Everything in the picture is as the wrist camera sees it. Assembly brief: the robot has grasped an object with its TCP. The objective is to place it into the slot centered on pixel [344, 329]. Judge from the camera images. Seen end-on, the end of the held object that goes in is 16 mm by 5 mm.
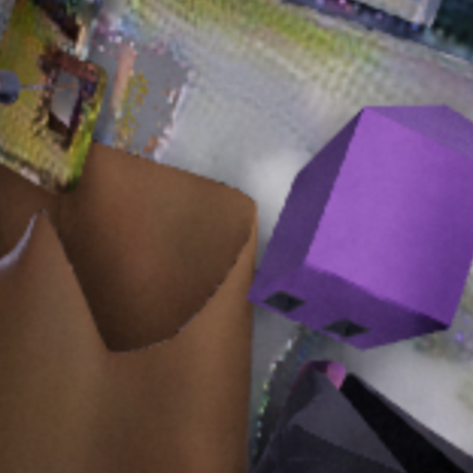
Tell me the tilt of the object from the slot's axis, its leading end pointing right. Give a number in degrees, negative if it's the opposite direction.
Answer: 0

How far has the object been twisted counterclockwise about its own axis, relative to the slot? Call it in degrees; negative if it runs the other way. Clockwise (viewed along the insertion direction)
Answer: -8

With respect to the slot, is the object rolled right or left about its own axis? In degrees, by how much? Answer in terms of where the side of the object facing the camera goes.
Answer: 8° right

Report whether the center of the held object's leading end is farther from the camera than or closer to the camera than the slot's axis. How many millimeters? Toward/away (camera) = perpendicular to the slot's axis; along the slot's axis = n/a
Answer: Hard to tell from this view: somewhere between 18.0 mm closer and 3.0 mm closer. A closer look or another angle would help.

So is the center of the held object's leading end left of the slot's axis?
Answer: yes

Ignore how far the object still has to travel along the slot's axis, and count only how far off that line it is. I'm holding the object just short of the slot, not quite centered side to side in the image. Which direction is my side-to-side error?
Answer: Leftward.
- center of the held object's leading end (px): (324, 363)
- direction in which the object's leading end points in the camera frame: [0.36, -0.91, 0.21]
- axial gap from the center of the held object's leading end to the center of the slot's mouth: 10.9 mm
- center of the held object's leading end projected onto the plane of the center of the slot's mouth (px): (341, 319)
